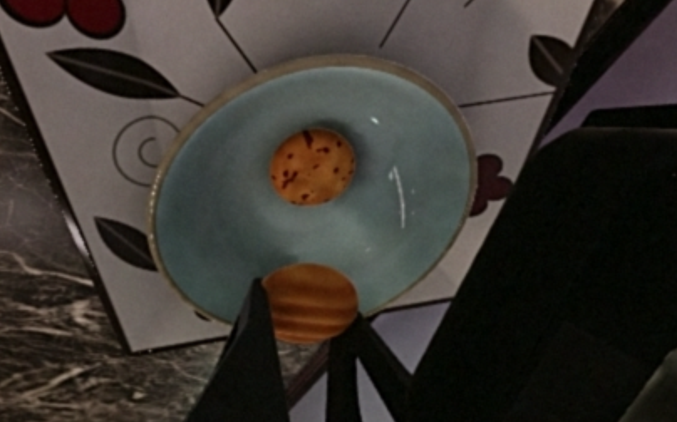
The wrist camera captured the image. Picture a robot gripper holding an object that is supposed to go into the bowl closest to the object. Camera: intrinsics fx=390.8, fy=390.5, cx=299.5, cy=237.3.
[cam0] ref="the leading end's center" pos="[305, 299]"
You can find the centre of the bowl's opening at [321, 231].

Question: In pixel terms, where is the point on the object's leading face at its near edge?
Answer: [290, 262]
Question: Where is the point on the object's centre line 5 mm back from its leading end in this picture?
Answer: [306, 309]
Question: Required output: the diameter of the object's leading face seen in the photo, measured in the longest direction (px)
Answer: 103
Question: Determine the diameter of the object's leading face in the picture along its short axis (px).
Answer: 70
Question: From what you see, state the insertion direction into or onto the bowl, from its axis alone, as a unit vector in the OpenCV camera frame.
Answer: [-0.23, -0.62, 0.75]
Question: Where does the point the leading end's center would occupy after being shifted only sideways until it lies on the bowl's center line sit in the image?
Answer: [330, 253]
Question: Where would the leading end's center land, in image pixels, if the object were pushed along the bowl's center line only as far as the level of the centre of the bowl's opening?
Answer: [298, 275]
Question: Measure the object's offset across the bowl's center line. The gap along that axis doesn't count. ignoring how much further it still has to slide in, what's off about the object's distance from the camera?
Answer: it's too far
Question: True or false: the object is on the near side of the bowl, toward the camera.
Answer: False
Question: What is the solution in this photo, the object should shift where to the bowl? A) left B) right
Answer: B
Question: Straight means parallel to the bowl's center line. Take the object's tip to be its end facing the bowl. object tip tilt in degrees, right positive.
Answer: 11
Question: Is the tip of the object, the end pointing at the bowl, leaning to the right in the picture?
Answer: Yes
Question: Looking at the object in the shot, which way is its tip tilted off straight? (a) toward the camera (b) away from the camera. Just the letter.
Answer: b
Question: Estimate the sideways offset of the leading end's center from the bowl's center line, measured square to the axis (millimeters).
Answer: 23.5
